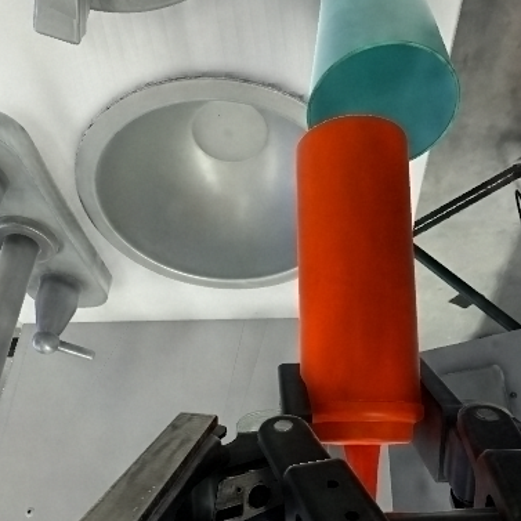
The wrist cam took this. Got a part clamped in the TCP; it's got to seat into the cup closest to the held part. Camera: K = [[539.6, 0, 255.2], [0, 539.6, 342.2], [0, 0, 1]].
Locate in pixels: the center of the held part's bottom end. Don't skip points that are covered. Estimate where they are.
[350, 146]
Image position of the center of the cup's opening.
[381, 113]
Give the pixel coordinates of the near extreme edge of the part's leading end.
[345, 113]
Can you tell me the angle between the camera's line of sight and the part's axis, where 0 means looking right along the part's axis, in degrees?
58°
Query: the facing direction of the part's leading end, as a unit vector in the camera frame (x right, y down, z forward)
[0.00, -0.98, 0.21]
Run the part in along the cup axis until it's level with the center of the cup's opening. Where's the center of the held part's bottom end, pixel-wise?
[349, 118]
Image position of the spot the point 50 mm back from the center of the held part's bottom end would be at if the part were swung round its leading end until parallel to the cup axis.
[358, 274]
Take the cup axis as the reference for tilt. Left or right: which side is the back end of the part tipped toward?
Left
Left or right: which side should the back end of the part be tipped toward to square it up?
Right
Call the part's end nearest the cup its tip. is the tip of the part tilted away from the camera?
no
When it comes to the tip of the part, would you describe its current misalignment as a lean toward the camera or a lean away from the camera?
Toward
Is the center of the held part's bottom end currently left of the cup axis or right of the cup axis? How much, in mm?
left, 10.4 mm
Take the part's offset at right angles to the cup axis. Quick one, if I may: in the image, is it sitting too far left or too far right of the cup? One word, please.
left
